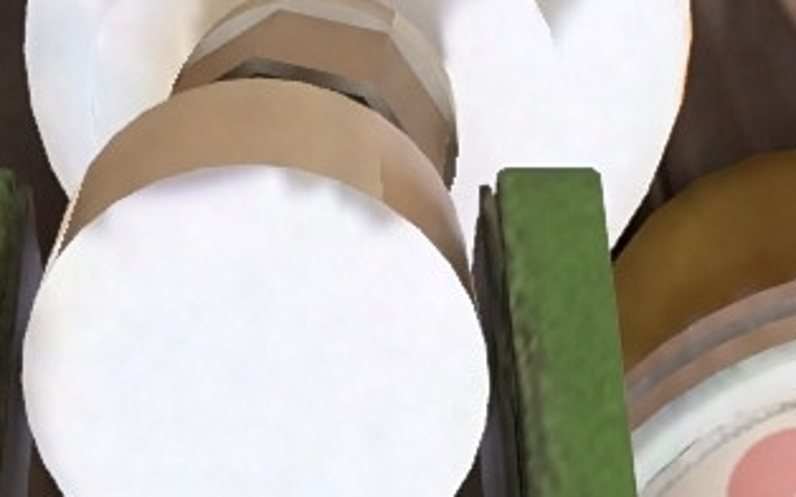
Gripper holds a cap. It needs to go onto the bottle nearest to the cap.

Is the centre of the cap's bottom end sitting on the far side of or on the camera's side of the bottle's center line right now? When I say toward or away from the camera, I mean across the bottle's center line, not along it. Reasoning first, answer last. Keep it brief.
Leading end at (261, 272), bottle at (284, 206)
Gap along the axis ≈ 13.5 mm
Pushed straight on, it lands at (283, 213)
Its miss has a component of 7.0 px away from the camera
Scale that way ≈ 10.68 px/mm
Offset = 7.0 / 10.68 = 0.7 mm
Answer: Far side

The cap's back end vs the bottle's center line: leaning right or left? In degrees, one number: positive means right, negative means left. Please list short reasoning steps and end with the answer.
Leading end at (261, 272)
20 mm back along its center line: (252, 395)
If it were straight, that would be at (221, 381)
The difference has a component of 33.6 px right
At about 14.43 px/mm, that's 33.6 / 14.43 = 2.3 mm
Its back end leans asin(2.3 / 20) = 7° that way, so its leading end points left
Answer: 7

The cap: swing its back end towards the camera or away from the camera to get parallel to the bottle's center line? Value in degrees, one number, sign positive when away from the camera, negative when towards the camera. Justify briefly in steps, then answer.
Leading end at (261, 272)
20 mm back along its center line: (252, 395)
If it were straight, that would be at (221, 381)
The difference has a component of 2.0 px away from the camera
At about 13.12 px/mm, that's 2.0 / 13.12 = 0.2 mm
Its back end leans asin(0.2 / 20) = 1° that way, so its leading end points towards the camera
Answer: -1

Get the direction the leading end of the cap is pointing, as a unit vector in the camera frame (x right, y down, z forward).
[0.08, -0.22, 0.97]

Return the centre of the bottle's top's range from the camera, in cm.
15.9 cm

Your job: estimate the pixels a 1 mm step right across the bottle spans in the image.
11.4

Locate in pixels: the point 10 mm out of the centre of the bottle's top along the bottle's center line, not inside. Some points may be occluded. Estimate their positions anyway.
(269, 248)
